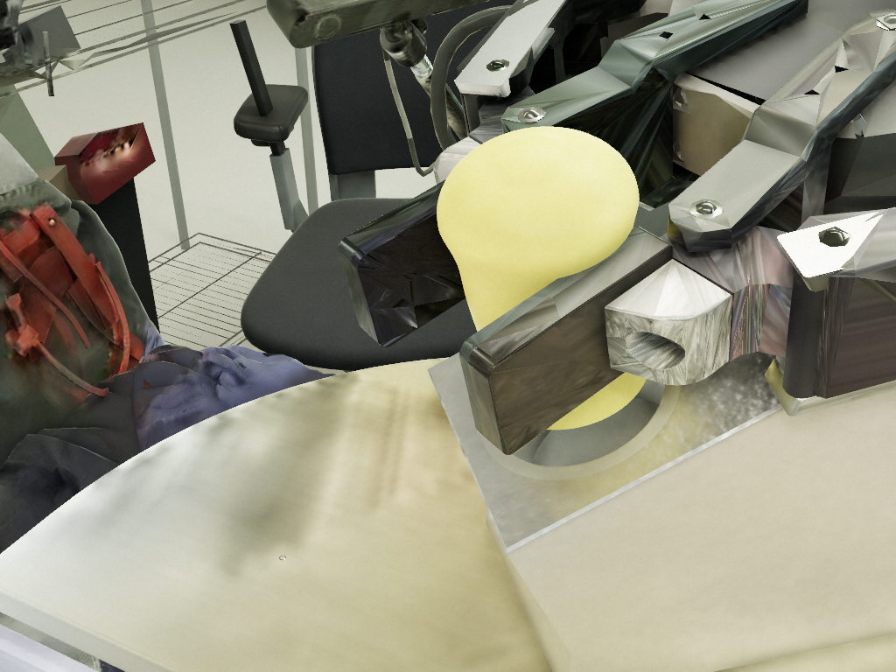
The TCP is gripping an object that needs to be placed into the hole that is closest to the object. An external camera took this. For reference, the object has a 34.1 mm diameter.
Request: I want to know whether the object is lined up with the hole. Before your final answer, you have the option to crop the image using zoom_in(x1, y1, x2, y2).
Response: zoom_in(270, 60, 800, 590)
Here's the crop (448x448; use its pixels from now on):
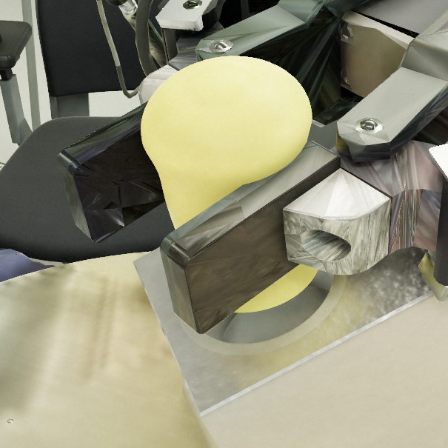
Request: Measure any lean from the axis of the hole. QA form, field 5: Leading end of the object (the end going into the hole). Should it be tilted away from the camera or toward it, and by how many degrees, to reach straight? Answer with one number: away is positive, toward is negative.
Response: -7°
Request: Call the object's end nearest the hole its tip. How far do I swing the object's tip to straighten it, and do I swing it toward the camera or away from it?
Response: 7°, toward the camera
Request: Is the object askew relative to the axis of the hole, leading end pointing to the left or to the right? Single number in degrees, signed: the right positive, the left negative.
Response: -11
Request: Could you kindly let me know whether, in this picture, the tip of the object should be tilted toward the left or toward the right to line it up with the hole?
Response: The tip should be tilted toward the right.
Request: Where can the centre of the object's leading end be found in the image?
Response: (245, 254)
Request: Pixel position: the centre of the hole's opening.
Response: (259, 282)
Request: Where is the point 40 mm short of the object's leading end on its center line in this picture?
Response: (224, 116)
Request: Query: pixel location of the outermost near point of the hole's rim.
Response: (283, 334)
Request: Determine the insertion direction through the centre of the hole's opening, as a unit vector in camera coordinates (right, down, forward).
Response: [0.39, 0.69, 0.61]
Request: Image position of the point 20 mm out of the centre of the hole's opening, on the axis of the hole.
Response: (230, 223)
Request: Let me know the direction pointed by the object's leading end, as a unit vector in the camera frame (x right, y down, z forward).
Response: [0.18, 0.68, 0.71]
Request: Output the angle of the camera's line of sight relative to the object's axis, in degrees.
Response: 42°
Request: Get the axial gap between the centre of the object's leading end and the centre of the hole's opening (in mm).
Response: 9.5 mm
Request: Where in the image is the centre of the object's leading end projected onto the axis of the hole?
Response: (245, 255)
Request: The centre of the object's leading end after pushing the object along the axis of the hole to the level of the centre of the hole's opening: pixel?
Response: (258, 281)
